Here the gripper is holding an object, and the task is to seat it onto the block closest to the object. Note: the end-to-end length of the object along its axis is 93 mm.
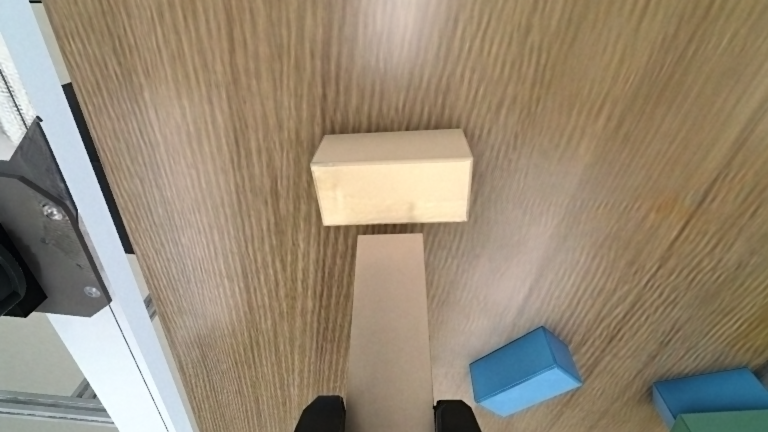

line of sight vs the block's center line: 32 degrees
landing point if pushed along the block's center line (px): [391, 243]
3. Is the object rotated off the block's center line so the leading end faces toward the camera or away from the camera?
toward
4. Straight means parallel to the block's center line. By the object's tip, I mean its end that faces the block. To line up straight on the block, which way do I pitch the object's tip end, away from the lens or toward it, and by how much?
Away from the lens, 12°
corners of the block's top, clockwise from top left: [308, 164], [474, 157], [468, 223], [321, 227]
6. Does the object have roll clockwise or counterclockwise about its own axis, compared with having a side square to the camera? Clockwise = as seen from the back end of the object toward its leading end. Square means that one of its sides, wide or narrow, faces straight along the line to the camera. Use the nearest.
counterclockwise
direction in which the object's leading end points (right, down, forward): [0.02, -0.73, 0.68]
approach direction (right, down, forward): [0.04, -0.57, 0.82]
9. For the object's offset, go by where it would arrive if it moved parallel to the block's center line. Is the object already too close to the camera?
No
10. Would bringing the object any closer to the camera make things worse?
No
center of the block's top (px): [392, 195]
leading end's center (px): [391, 247]
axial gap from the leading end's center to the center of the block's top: 2.5 mm
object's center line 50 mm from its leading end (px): [390, 361]
